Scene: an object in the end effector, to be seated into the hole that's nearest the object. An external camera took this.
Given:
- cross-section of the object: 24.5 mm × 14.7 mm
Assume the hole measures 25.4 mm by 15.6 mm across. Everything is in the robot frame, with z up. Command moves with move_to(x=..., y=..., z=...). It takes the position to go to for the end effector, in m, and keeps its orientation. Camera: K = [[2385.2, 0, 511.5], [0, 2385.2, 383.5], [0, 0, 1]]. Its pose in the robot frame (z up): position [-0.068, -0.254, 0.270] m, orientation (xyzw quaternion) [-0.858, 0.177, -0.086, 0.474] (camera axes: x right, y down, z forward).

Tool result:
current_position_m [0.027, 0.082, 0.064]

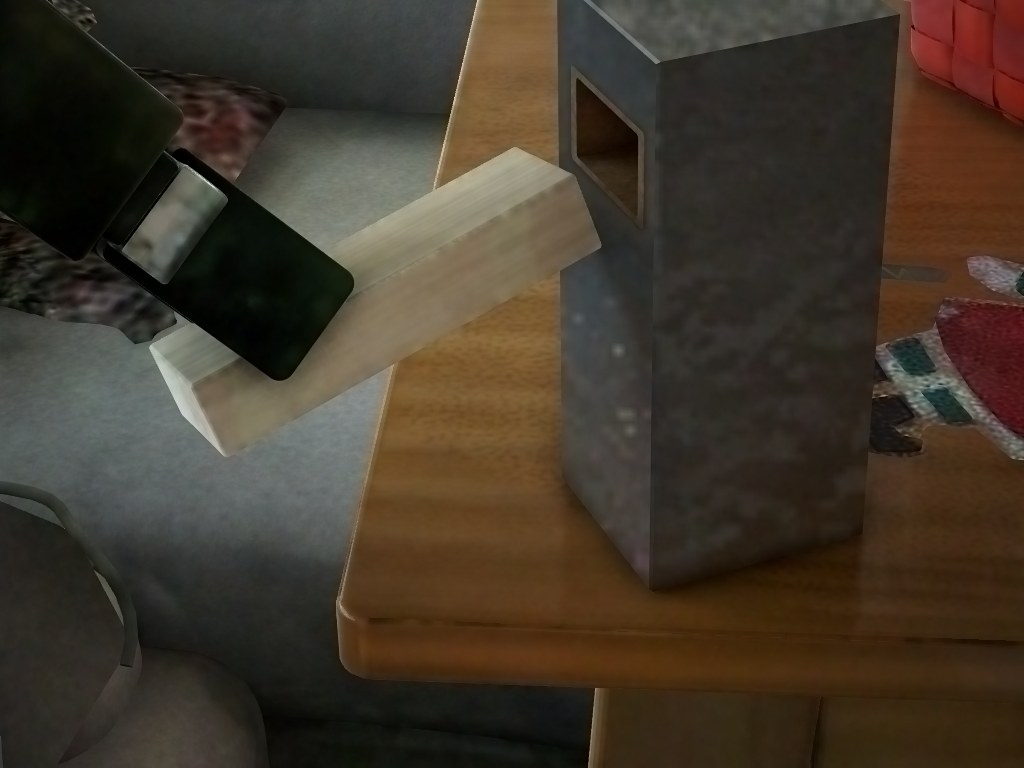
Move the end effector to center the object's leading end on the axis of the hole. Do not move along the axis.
move_to(x=0.027, y=0.078, z=0.074)
